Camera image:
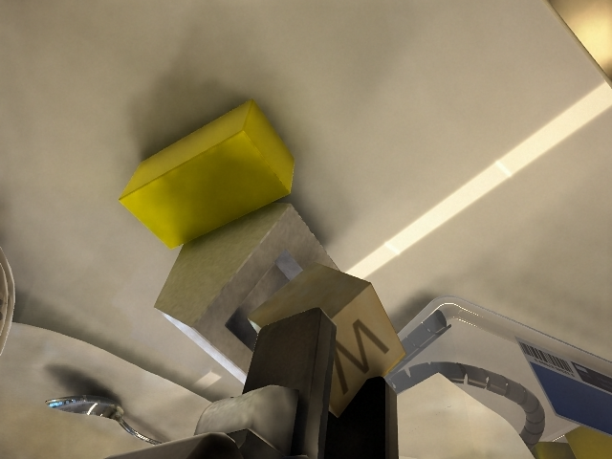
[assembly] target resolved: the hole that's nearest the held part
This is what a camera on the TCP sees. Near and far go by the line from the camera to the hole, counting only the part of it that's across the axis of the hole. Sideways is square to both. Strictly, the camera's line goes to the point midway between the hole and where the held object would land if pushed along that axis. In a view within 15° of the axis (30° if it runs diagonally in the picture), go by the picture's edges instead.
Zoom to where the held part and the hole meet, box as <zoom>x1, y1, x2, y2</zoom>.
<zoom>140, 170, 390, 420</zoom>
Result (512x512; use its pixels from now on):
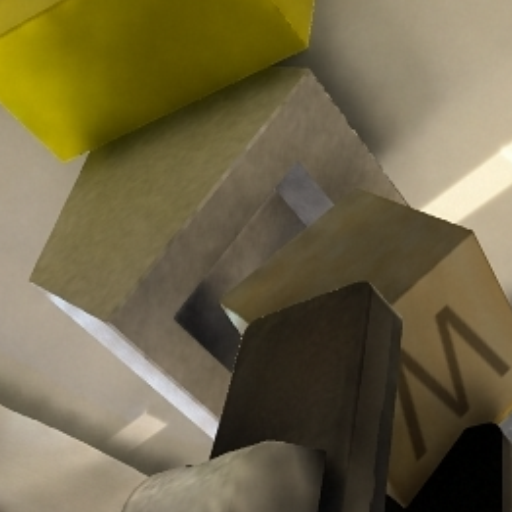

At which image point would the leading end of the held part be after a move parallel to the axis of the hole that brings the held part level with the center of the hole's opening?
[281, 289]

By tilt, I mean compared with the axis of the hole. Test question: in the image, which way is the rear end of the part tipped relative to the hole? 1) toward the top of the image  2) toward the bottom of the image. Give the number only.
2

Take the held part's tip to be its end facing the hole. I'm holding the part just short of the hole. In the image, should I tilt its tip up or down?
Down

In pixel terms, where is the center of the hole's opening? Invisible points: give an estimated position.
[293, 295]

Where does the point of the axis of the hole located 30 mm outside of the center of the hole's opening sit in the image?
[413, 340]

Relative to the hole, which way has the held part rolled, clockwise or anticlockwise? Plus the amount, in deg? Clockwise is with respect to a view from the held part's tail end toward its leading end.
Clockwise, 9°

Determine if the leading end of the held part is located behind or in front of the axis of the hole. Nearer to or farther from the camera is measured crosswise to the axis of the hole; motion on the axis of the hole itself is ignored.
In front

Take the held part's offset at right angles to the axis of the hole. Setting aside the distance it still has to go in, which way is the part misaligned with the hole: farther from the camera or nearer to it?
Nearer

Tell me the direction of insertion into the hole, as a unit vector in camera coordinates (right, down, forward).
[-0.66, -0.08, 0.75]

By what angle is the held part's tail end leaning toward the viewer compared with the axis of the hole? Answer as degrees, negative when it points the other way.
7

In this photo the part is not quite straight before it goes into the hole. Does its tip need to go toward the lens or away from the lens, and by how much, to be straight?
Toward the lens, 7°

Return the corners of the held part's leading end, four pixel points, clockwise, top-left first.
[216, 300], [355, 183], [427, 313], [305, 428]

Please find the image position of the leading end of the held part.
[330, 307]

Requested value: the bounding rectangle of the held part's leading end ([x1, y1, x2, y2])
[216, 183, 427, 428]

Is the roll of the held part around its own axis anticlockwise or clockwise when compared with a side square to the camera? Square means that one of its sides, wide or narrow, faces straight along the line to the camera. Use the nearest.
Clockwise

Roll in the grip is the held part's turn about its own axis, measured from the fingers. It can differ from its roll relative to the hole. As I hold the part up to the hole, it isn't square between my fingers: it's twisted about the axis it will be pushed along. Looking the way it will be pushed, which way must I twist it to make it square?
Counterclockwise

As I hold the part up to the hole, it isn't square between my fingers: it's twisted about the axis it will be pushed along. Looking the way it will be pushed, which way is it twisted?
Clockwise

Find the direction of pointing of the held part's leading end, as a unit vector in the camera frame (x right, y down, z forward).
[-0.53, -0.17, 0.83]
